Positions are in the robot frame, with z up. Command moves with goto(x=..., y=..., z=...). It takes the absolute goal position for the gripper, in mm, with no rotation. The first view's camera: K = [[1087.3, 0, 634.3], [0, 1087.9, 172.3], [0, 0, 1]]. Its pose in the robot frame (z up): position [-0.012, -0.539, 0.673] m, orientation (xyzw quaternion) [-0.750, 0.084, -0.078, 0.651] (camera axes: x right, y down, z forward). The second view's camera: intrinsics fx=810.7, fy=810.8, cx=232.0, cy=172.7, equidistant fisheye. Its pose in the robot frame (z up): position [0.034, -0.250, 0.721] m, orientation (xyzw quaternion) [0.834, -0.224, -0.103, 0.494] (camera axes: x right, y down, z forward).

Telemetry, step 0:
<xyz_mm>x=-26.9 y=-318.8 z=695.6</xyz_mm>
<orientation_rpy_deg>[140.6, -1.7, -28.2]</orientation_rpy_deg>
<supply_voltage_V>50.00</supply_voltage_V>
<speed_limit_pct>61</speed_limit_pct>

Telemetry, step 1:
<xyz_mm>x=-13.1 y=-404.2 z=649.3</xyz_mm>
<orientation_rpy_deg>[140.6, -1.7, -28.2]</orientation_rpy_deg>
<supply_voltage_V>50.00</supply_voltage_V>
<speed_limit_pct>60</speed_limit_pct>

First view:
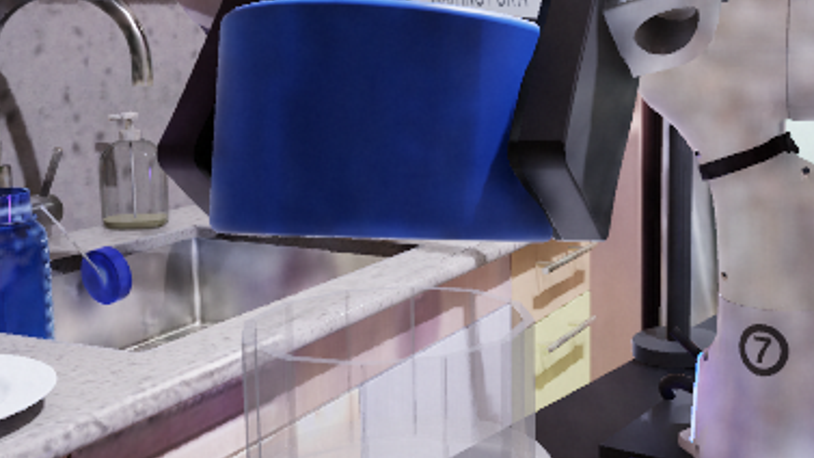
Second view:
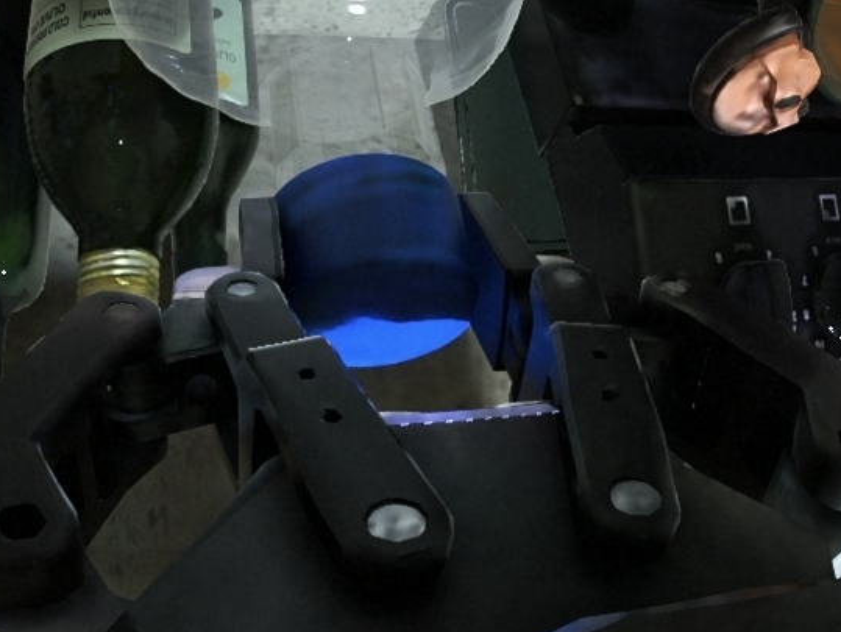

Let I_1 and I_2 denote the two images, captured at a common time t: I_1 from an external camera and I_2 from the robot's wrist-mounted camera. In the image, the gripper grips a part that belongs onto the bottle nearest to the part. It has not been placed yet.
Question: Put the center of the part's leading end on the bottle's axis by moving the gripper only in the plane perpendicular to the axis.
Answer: goto(x=-12.9, y=-404.1, z=649.3)

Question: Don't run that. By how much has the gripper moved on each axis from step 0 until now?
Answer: x=13.8 y=-85.4 z=-46.3
